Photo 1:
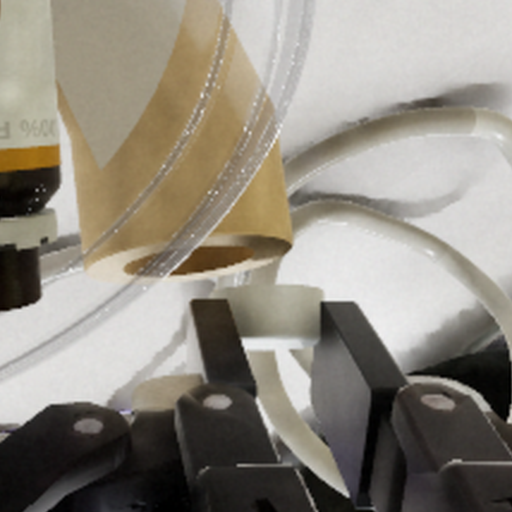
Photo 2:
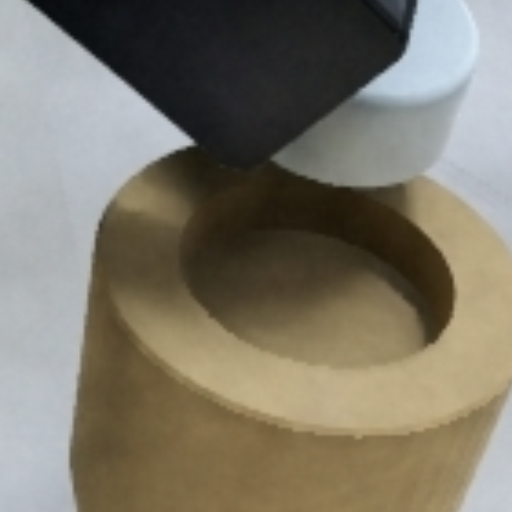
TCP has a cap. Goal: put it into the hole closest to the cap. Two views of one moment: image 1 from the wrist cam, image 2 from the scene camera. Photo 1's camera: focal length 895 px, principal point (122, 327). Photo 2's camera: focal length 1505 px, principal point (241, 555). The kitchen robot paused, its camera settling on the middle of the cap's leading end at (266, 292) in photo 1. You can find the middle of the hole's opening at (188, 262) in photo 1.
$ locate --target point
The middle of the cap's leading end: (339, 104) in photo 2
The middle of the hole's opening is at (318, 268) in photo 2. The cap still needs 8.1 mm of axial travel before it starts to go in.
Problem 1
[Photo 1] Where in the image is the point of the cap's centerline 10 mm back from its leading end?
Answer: (267, 344)
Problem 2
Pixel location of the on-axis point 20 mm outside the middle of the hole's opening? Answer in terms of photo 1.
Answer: (201, 362)
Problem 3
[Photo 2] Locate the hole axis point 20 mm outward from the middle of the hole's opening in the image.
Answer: (368, 80)
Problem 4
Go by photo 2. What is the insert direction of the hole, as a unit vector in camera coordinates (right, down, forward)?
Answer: [-0.17, 0.62, 0.76]
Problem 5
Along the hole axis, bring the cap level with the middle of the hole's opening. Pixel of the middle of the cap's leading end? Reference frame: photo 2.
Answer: (321, 175)
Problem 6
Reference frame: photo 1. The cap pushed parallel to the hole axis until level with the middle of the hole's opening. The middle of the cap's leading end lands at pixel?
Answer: (261, 252)
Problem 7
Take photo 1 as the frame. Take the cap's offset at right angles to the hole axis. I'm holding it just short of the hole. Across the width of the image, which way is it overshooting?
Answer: To the right.
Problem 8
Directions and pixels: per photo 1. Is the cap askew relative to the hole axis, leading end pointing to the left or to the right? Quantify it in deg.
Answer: 7° right
